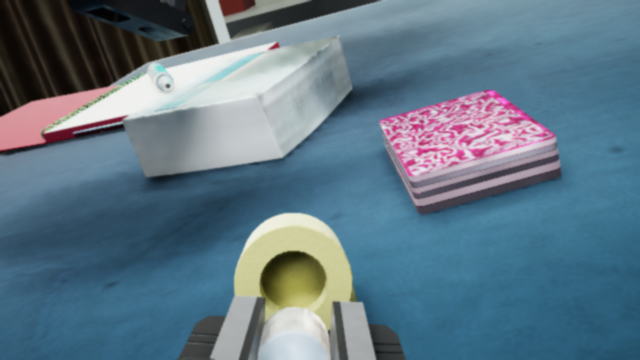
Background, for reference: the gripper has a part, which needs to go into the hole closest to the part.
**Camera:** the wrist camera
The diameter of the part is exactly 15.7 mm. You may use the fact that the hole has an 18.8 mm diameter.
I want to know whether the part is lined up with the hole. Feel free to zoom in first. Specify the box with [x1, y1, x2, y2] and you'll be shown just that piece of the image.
[190, 170, 380, 360]
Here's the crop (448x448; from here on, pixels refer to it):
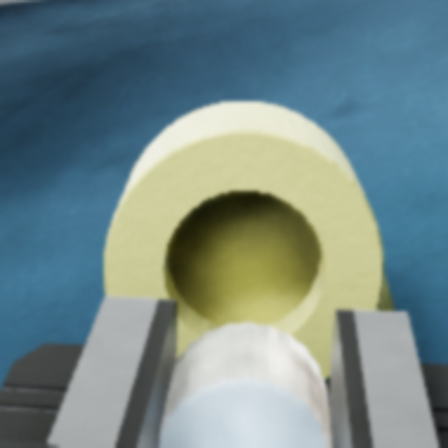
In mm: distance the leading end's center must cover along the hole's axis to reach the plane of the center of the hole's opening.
Unclear when looking along the axis: roughly 20 to 41 mm. A side view would help.
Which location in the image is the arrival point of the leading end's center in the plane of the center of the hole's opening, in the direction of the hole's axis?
(243, 316)
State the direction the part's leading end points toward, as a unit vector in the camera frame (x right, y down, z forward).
[-0.02, -0.11, 0.99]
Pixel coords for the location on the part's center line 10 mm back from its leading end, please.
(244, 437)
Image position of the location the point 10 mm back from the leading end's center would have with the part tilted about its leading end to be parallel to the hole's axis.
(246, 433)
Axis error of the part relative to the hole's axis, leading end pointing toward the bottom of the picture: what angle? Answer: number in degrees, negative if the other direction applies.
-2.5
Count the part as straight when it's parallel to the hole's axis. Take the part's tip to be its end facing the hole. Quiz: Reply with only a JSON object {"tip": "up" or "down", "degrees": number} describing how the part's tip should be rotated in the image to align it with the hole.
{"tip": "down", "degrees": 2.5}
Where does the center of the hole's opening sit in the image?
(244, 270)
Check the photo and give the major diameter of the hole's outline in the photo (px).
162 px
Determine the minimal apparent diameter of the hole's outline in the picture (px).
159 px
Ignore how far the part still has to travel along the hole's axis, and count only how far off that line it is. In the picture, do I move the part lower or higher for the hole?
Move it higher in the picture.
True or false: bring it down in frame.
False
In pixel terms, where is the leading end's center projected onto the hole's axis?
(246, 345)
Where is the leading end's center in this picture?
(245, 400)
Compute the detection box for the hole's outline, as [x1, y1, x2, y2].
[163, 190, 325, 350]
